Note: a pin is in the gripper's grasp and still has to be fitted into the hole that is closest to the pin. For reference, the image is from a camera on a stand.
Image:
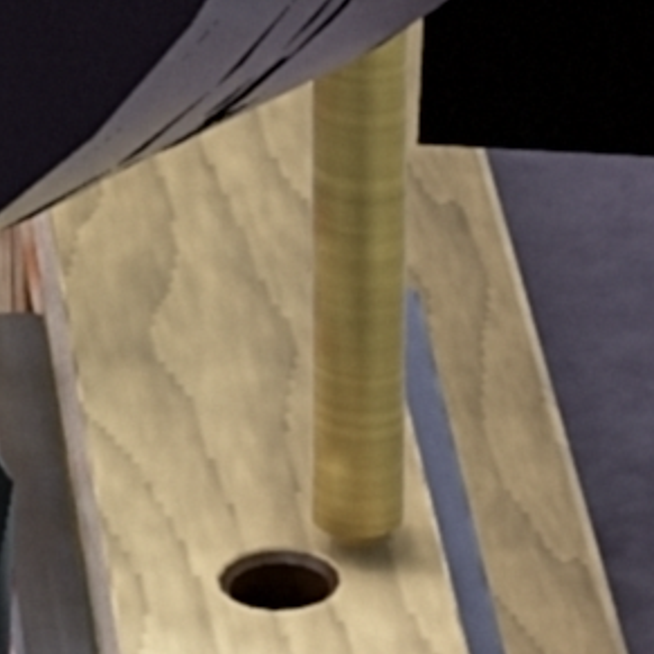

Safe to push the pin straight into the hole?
Not yet. Tilt the pin's top 3° towards the camera, pivoting on its leading end. Shift the pin 0.0050 m left and 0.0040 m towards the camera. Then slide it straight in.

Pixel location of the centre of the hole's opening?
(279, 578)

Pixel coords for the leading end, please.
(357, 535)

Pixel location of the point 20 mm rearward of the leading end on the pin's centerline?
(358, 255)

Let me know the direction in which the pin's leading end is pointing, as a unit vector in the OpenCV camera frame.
[0.03, 0.88, 0.47]

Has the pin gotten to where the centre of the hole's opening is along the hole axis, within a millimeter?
yes

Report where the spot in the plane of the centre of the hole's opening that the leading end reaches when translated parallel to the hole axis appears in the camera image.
(357, 545)

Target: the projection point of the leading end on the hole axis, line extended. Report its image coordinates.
(279, 568)
